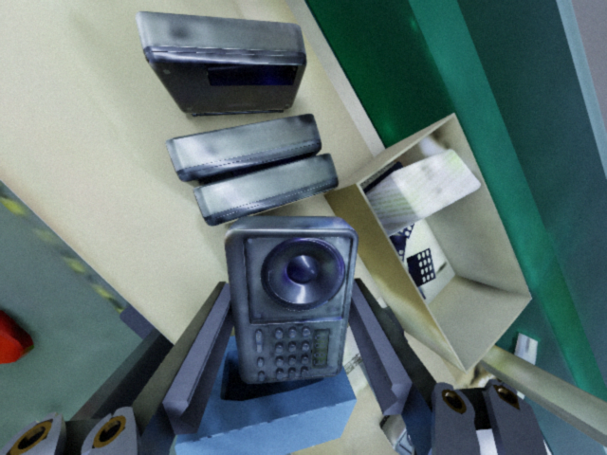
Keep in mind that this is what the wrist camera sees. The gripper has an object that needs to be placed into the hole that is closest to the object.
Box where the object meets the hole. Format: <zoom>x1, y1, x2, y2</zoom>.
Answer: <zoom>170, 130, 430, 390</zoom>
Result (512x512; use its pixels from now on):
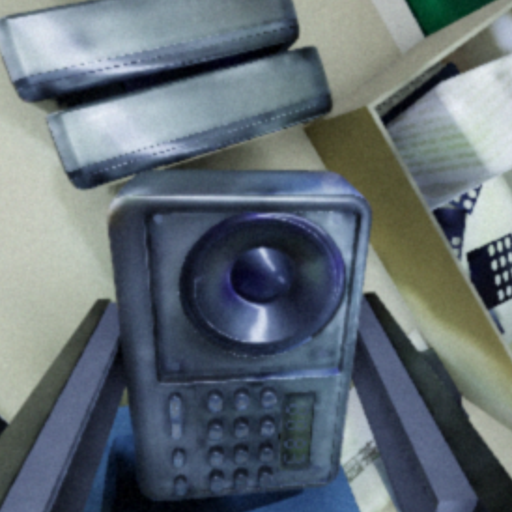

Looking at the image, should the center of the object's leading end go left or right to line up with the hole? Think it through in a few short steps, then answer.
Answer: Leading end at (239, 457), hole at (206, 467)
Gap along the axis ≈ 5.8 mm
Pushed straight in, it lands at (238, 466)
Its miss has a component of 31.2 px right
Scale that way ≈ 2.59 px/mm
Offset = 31.2 / 2.59 = 12.0 mm
Answer: left

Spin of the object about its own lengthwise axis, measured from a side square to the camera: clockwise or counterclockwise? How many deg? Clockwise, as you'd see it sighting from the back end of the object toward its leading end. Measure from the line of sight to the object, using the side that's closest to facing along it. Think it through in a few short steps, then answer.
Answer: Across its leading end, its midline runs from (154, 463) to (321, 450)
Square to the camera, that would run from (155, 460) to (321, 454)
So it's rolled about 2° counterclockwise
Answer: 2° counterclockwise

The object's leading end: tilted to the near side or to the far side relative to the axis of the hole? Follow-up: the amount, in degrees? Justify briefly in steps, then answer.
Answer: If it were straight, the object would be seen about 32° from end-on
It's seen about 35° from end-on
Its back end leans 35 - 32 = 3° to the far side, so its leading end points to the near side
Answer: 3° to the near side

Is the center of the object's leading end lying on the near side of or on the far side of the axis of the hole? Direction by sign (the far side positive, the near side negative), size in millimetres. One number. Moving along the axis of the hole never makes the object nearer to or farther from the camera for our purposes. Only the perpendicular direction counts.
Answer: 1.9

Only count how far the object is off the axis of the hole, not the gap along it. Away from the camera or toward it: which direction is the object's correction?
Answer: Toward the camera.

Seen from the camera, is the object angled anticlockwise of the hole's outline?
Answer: No

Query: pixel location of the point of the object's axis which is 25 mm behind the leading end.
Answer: (240, 407)
